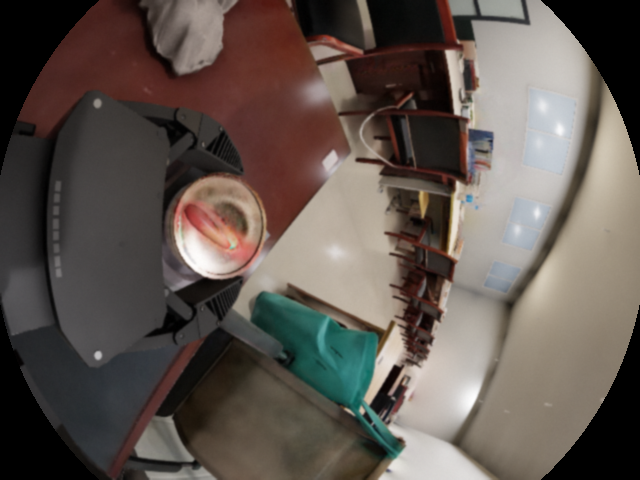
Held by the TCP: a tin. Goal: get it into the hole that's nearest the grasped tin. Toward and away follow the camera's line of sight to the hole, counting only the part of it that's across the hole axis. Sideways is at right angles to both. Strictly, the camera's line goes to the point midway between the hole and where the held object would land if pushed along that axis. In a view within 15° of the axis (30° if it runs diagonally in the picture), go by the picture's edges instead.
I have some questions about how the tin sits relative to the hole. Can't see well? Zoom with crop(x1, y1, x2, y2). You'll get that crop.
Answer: crop(60, 120, 250, 310)
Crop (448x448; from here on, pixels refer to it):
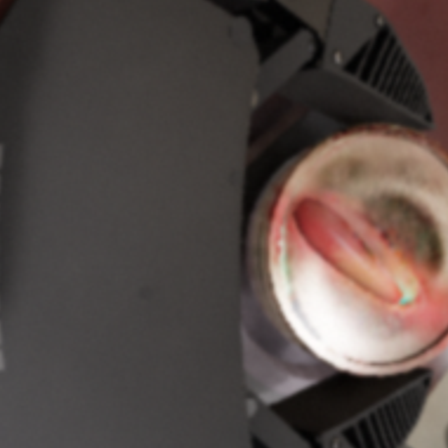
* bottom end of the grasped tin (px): [348, 249]
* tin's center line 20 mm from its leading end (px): [371, 249]
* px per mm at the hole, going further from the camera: 2.4
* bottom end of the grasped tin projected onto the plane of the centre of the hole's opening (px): [339, 244]
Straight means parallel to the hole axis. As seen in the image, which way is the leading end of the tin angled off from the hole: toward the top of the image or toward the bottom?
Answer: bottom
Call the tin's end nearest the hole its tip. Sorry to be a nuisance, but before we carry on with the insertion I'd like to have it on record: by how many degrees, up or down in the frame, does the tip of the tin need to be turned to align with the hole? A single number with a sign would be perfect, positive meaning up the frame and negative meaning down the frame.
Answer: +10°
